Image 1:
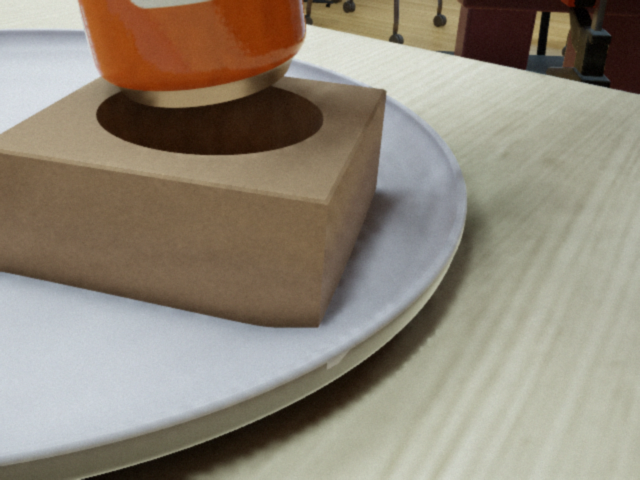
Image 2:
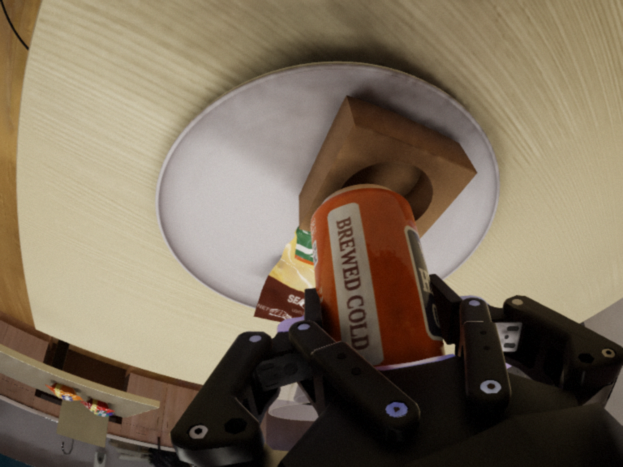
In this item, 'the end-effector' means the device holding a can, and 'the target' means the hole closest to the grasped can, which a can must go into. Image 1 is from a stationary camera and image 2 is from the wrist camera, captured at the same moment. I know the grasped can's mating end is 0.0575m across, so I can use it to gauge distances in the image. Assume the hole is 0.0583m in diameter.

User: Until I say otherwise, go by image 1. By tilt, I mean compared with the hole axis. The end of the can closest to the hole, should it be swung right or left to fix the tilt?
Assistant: It should be swung left.

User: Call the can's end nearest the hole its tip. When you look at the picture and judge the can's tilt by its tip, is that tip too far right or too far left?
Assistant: The tip is too far right.

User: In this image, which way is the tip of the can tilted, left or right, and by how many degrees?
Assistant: Right, 10 degrees

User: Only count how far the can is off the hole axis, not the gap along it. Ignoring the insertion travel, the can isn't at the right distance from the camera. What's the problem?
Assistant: It's too far from the camera.

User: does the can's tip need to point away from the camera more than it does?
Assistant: no

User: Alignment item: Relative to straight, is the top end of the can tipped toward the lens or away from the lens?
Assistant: The top end is tipped 3° toward the lens.

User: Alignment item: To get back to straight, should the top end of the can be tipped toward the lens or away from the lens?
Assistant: The top end should be tipped 3° away from the lens.

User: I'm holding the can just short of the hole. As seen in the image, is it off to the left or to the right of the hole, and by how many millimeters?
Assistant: To the left, 1.4 mm

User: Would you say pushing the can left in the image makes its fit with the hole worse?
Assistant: Yes
